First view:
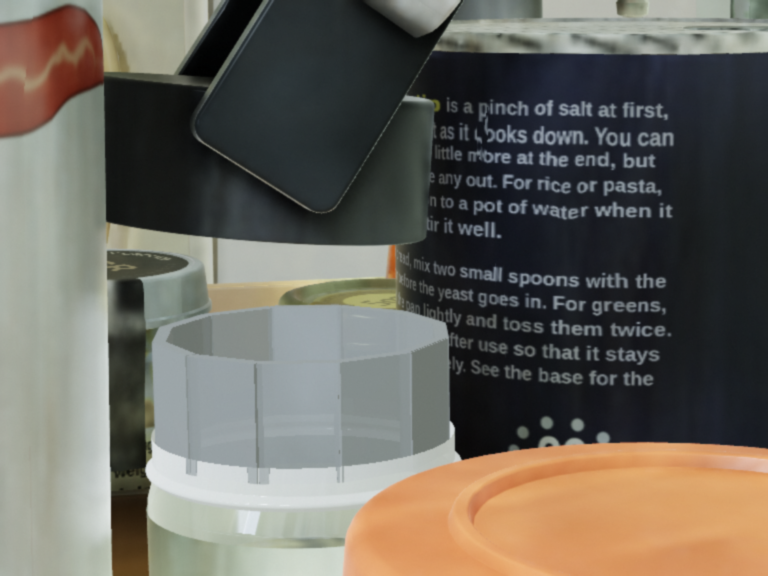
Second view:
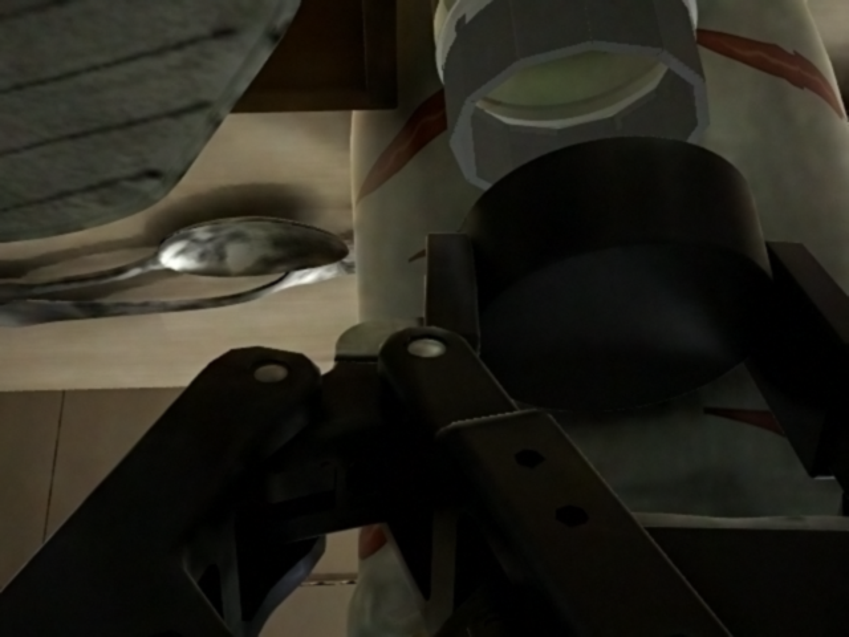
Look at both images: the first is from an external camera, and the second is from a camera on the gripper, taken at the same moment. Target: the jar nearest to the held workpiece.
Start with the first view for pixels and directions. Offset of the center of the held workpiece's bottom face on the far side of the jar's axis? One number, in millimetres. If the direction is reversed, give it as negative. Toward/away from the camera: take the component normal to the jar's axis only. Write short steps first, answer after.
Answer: The first view: leading end at (251, 224), jar at (300, 330)
The second view: leading end at (602, 239), jar at (580, 135)
Let g be the gap along the axis, d the offset away from the first view's camera, and s the offset to the right in the first view
s ≈ -6.9 mm
In the first view it looks 15.4 mm out along the axis: 0.98 g + 0.18 d = 15.4
In the second view it looks 1.0 mm across the axis (right is positive): -0.92 d + 0.39 s = 1.0
Solving: g = 16.5 mm, d = -4.0 mm
=> -4.0
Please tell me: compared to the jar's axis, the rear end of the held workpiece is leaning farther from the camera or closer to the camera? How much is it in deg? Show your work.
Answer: Leading end at (251, 224)
10 mm back along its center line: (257, 154)
If it were straight, that would be at (250, 154)
The difference has a component of 0.2 px farther from the camera
At about 0.7 px/mm, that's 0.2 / 0.7 = 0.3 mm
Its rear end leans asin(0.3 / 10) = 2° that way, so its leading end points closer to the camera
=> 2° farther
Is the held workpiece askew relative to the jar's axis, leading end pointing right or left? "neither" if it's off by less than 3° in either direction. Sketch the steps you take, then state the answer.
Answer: Leading end at (251, 224)
10 mm back along its center line: (257, 154)
If it were straight, that would be at (250, 154)
The difference has a component of 6.8 px right
At about 7.02 px/mm, that's 6.8 / 7.02 = 1.0 mm
Its rear end leans asin(1.0 / 10) = 6° that way, so its leading end points left
=> Left
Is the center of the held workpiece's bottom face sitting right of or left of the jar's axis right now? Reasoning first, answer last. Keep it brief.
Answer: Leading end at (251, 224), jar at (300, 330)
Gap along the axis ≈ 16.4 mm
Pushed straight on, it lands at (253, 336)
Its miss has a component of 47.1 px left
Scale that way ≈ 6.87 px/mm
Offset = 47.1 / 6.87 = 6.9 mm
=> Left
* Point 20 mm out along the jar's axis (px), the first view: (298, 195)
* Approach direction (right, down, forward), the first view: [0.01, 0.99, 0.16]
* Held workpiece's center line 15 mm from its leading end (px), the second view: (614, 312)
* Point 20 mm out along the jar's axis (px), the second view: (595, 233)
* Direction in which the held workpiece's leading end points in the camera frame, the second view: [-0.03, -0.82, 0.57]
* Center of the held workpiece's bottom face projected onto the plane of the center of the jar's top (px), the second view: (590, 161)
